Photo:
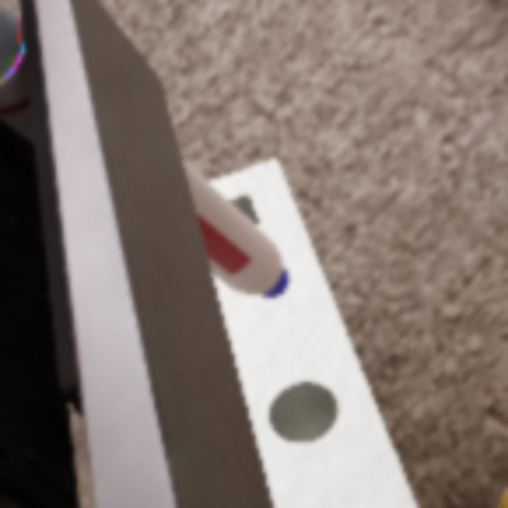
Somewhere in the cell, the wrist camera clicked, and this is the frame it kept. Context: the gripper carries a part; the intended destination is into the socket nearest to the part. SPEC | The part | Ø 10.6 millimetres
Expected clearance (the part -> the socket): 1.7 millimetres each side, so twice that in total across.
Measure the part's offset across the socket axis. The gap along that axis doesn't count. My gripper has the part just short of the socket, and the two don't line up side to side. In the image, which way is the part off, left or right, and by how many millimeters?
Right, 3 mm

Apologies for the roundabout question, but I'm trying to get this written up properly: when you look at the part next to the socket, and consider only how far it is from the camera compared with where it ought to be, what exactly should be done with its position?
Move it closer to the camera

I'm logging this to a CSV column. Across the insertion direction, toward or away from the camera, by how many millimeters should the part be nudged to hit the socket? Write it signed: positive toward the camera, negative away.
2

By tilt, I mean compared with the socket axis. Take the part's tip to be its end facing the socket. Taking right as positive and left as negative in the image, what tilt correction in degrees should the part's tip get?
-14°

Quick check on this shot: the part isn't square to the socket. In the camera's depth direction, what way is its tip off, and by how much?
Away from the camera, 16°
